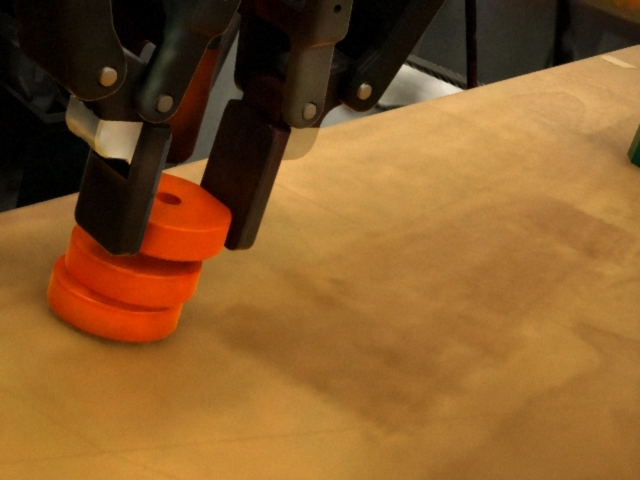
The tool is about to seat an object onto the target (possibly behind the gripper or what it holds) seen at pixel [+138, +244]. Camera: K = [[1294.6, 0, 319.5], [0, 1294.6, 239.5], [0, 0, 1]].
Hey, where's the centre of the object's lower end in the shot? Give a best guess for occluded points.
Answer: (157, 230)

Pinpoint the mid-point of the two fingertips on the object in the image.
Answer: (163, 238)

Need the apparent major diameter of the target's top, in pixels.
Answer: 135 px

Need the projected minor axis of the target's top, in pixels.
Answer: 53 px

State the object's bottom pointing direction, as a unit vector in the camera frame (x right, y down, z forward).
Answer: [-0.30, 0.88, 0.37]

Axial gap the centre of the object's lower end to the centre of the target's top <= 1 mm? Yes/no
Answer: no

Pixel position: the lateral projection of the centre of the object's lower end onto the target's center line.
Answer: (144, 223)

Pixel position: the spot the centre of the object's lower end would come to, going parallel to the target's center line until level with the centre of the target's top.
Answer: (151, 251)

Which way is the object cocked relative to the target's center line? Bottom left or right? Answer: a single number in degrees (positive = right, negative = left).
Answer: 0

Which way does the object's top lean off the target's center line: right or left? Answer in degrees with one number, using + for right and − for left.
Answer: 0

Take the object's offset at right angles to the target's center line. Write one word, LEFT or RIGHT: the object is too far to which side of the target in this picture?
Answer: RIGHT

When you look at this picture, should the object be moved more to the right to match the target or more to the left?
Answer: left

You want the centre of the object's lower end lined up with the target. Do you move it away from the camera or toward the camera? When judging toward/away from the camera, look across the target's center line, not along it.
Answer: away

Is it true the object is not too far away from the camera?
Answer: Yes
